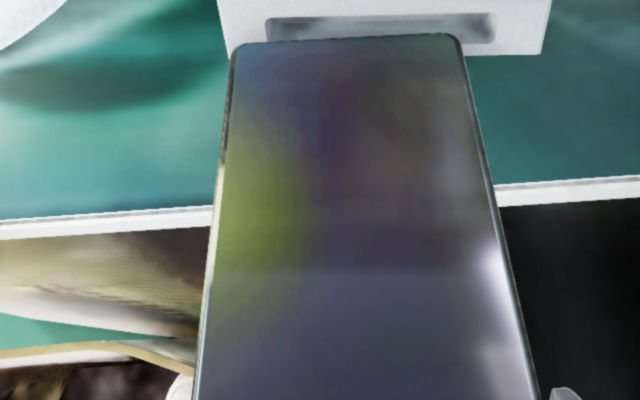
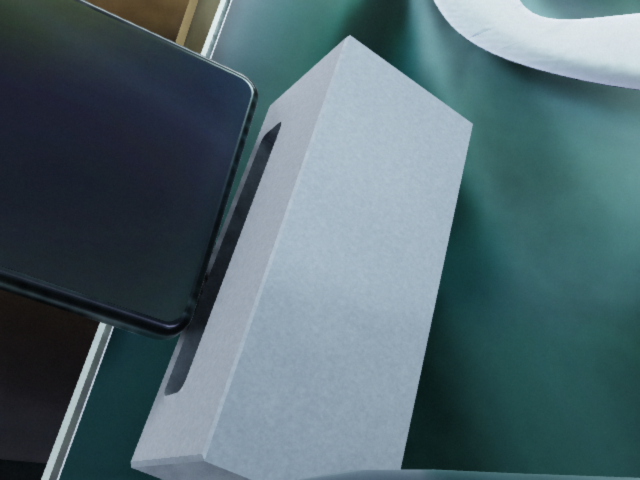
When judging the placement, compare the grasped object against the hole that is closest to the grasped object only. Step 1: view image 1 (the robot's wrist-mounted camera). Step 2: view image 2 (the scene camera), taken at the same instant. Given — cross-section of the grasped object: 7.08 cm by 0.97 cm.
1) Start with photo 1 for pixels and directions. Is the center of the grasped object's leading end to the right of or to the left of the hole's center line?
Left
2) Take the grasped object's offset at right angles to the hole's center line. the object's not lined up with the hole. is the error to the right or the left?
to the left
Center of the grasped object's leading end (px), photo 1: [344, 46]
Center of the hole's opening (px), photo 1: [379, 30]
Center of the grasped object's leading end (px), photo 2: [223, 206]
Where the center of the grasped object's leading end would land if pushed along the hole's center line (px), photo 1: [345, 40]
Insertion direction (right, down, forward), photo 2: [0.80, 0.46, 0.38]
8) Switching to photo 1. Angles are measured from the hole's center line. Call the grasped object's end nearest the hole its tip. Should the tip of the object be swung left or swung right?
It should be swung right.
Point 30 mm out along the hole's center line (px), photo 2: [108, 183]
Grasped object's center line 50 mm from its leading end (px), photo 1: [351, 170]
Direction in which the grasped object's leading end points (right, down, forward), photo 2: [0.88, 0.36, 0.30]
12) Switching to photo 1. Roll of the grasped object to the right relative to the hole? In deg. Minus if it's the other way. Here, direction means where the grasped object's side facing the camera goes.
1
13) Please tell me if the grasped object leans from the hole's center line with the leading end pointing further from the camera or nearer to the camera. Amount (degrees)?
Nearer, 7°
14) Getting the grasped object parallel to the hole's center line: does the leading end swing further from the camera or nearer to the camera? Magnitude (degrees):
Further, 7°
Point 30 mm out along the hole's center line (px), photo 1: [378, 87]
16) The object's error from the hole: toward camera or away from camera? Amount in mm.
Away from camera, 4.1 mm.
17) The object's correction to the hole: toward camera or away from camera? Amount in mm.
Toward camera, 4.1 mm.
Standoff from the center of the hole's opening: 3.4 mm
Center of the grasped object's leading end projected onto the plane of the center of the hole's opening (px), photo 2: [235, 213]
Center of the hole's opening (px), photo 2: [227, 247]
